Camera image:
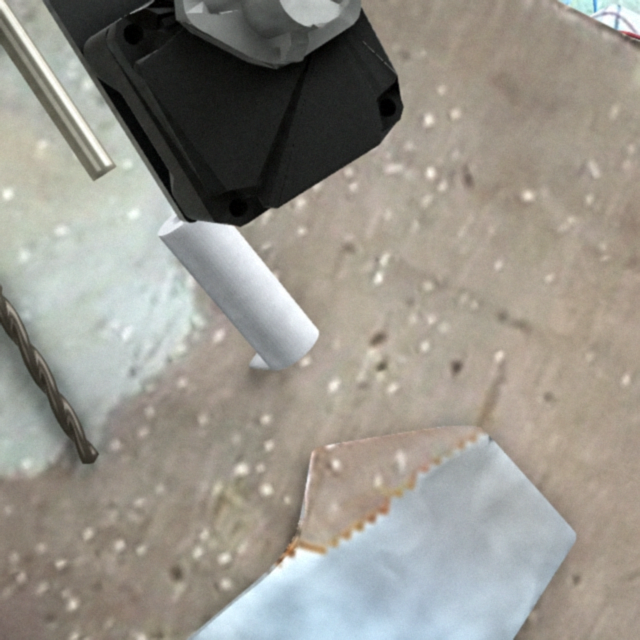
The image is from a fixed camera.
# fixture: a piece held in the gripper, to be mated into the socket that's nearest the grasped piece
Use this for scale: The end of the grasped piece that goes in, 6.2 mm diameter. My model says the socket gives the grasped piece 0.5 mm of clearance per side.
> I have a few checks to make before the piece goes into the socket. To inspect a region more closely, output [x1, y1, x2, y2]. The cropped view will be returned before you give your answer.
[0, 0, 320, 320]
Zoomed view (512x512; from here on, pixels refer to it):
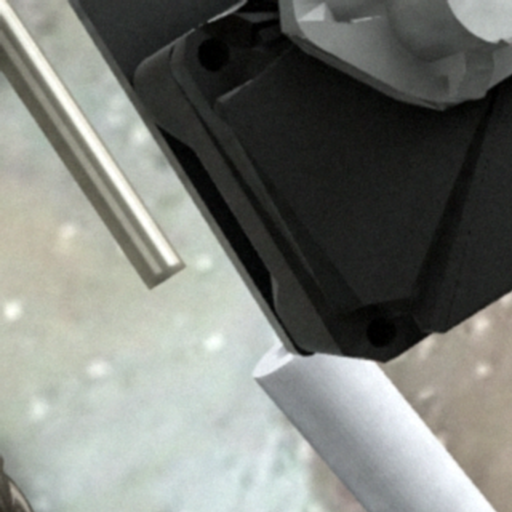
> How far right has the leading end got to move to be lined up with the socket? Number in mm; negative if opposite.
7.6
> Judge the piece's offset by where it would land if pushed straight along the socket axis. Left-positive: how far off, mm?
7.6 mm
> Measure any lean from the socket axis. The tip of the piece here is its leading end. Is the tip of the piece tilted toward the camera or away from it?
toward
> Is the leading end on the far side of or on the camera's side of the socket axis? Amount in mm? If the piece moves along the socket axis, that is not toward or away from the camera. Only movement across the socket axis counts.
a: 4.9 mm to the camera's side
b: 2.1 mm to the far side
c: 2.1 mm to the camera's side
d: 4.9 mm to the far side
a
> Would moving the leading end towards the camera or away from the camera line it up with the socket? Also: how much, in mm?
away, 4.9 mm
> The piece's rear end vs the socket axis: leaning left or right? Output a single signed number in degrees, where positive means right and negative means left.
6
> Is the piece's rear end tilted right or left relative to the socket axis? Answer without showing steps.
right
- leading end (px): x=168, y=278
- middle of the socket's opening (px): x=292, y=343
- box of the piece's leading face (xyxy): [149, 266, 187, 290]
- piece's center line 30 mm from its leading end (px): x=40, y=88
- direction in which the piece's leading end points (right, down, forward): [0.53, 0.82, 0.22]
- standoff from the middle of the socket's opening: 19.2 mm
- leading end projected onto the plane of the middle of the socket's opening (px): x=256, y=383
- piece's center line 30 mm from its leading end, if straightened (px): x=18, y=102
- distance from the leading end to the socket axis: 9.0 mm
